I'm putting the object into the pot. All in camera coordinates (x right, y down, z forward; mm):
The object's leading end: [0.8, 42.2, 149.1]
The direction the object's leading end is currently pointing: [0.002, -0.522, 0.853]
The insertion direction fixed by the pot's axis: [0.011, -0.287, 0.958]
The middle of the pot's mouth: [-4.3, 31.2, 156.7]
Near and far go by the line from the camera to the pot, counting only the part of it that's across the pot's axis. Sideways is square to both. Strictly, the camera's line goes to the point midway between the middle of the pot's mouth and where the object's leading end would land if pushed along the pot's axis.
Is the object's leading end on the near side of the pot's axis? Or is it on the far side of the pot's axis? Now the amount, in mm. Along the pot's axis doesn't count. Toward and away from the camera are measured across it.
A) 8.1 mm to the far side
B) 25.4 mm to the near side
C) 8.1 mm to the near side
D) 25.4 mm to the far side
A
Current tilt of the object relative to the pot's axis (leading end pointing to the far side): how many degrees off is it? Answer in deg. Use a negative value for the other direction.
-14.8
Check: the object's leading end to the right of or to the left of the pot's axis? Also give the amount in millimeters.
right, 5.6 mm
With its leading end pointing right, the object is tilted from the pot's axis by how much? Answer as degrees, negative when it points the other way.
-1.1
